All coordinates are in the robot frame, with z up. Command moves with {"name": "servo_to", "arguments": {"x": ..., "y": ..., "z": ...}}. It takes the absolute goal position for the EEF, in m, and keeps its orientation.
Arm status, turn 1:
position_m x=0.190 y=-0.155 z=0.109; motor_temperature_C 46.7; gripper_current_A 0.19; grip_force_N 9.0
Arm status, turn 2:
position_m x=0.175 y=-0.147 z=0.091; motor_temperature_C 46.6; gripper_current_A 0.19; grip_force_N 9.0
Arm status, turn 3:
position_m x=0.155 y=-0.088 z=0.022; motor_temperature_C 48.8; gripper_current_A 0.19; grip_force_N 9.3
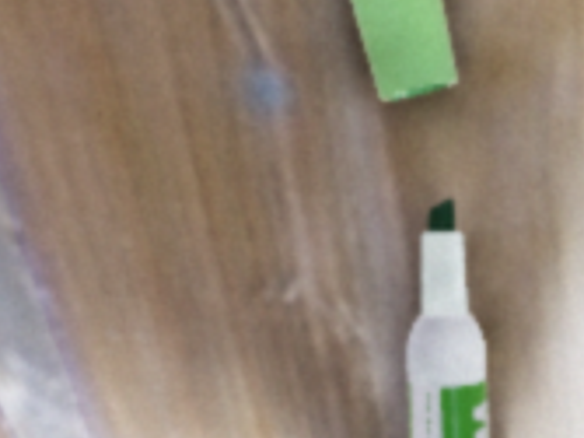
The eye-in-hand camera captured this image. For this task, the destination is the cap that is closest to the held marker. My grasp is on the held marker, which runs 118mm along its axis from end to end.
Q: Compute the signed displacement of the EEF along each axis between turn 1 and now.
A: x=-0.035 y=0.067 z=-0.087
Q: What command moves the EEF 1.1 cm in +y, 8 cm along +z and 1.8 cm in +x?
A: {"name": "servo_to", "arguments": {"x": 0.173, "y": -0.077, "z": 0.102}}
